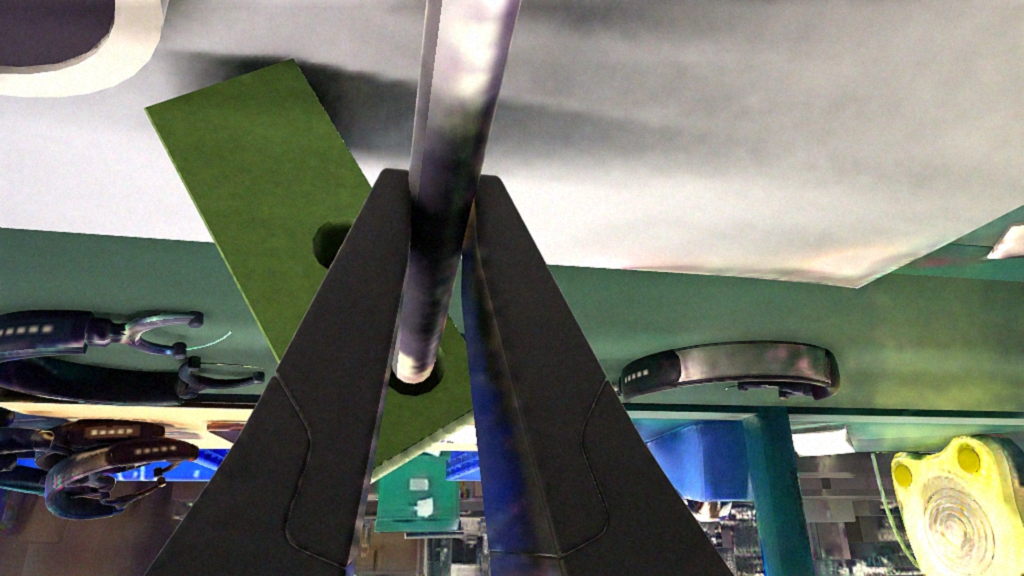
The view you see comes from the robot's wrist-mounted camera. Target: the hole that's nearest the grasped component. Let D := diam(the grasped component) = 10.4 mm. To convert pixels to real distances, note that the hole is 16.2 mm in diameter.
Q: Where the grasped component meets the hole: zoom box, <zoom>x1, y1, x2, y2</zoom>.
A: <zoom>300, 270, 500, 470</zoom>
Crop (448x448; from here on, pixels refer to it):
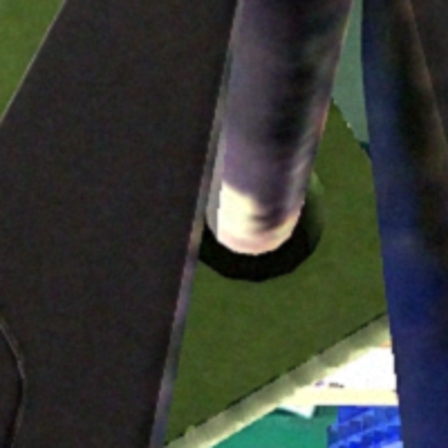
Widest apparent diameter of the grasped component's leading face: 92 px
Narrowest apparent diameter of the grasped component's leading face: 84 px
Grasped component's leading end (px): (251, 214)
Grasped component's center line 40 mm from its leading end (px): (280, 44)
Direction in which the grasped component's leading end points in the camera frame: [-0.19, 0.45, 0.87]
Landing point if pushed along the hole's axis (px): (248, 232)
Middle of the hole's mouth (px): (254, 210)
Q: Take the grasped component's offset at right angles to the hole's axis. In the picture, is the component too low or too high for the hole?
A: It's too low in the picture.
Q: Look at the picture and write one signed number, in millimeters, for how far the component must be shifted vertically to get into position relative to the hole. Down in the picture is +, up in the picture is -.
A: -2.5 mm
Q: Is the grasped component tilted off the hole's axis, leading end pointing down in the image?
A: Yes
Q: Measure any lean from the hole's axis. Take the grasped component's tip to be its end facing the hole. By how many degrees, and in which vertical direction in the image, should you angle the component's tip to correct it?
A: 6° up
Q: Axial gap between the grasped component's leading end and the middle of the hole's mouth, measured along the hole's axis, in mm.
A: Hard to tell from nearly end-on: roughly 3 to 20 mm. A look from the side would help.
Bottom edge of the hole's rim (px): (250, 282)
